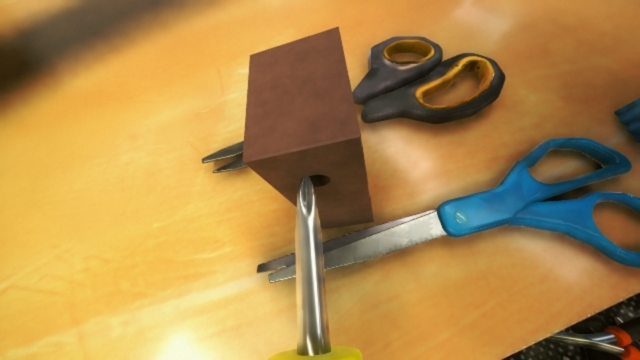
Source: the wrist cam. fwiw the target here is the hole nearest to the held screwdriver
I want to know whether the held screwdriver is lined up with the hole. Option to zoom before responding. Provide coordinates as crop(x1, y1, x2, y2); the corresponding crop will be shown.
crop(180, 120, 360, 300)
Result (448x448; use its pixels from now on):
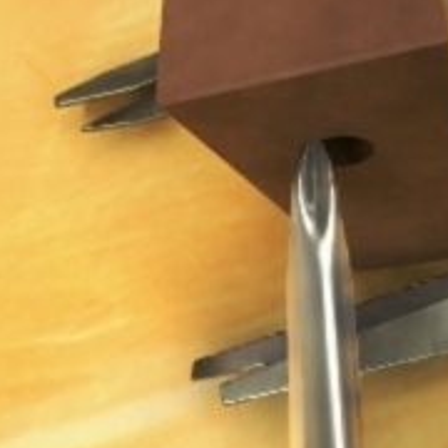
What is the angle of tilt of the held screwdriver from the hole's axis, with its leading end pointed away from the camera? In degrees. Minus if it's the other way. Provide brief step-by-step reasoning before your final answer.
Leading end at [313, 147]
20 mm back along its center line: [321, 343]
If it were straight, that would be at [326, 345]
The difference has a component of 2.0 px toward the camera
At about 1.36 px/mm, that's 2.0 / 1.36 = 1.5 mm
Its back end leans asin(1.5 / 20) = 4° that way, so its leading end points away from the camera
Final answer: 4
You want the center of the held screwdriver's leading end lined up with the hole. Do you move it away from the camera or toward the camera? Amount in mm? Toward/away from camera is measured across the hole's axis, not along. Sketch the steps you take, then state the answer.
Leading end at [313, 147], hole at [340, 152]
Gap along the axis ≈ 0.9 mm
Pushed straight in, it lands at [312, 139]
Its miss has a component of 15.4 px toward the camera
Scale that way ≈ 3.98 px/mm
Offset = 15.4 / 3.98 = 3.9 mm
Final answer: Away, 3.9 mm
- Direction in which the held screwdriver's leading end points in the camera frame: [-0.07, -0.87, 0.49]
